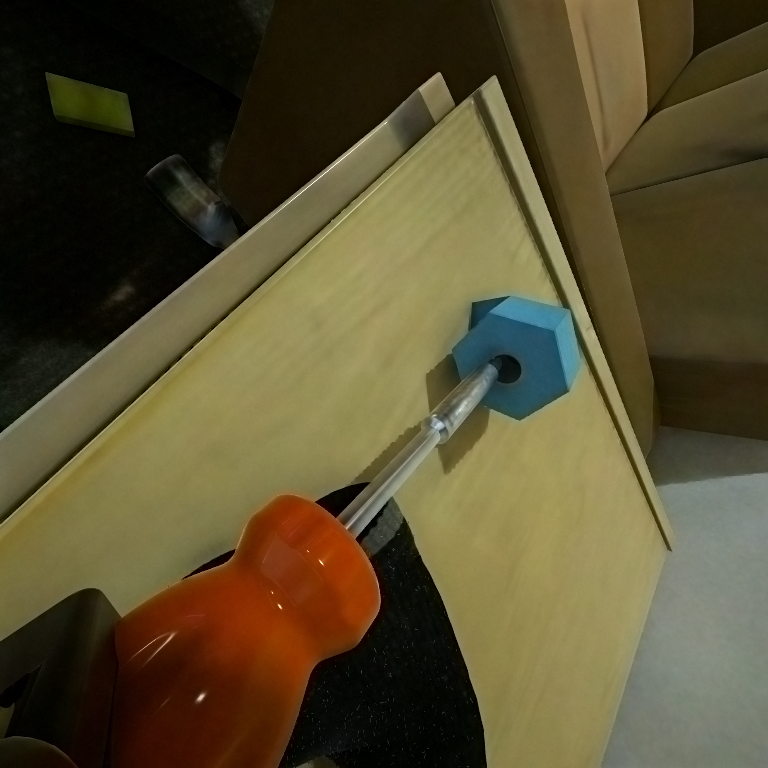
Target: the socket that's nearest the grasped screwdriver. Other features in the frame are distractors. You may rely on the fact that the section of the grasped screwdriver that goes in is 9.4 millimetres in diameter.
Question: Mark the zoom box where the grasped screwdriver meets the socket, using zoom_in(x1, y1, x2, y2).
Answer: zoom_in(430, 310, 530, 410)
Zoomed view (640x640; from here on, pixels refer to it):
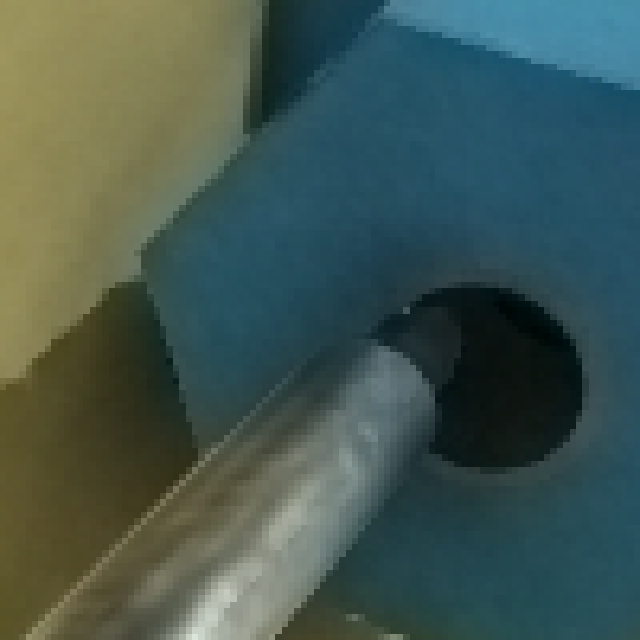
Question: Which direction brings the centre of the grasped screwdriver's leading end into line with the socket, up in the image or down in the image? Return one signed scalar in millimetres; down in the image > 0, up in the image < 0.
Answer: 3.9
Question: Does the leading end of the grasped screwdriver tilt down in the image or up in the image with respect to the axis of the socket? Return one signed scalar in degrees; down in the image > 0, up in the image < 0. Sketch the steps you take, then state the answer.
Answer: Leading end at (444, 318)
30 mm back along its center line: (272, 506)
If it were straight, that would be at (269, 507)
The difference has a component of 1.3 px up in the image
At about 14.89 px/mm, that's 1.3 / 14.89 = 0.1 mm
Its tail end leans asin(0.1 / 30) = 0° that way
=> 0
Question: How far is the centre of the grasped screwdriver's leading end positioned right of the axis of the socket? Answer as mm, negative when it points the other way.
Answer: -3.0
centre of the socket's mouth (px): (479, 379)
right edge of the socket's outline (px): (583, 408)
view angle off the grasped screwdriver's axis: 28 degrees
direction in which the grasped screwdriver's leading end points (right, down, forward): [0.58, -0.42, 0.70]
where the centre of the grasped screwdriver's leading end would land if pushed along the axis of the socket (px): (446, 316)
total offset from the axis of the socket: 4.9 mm
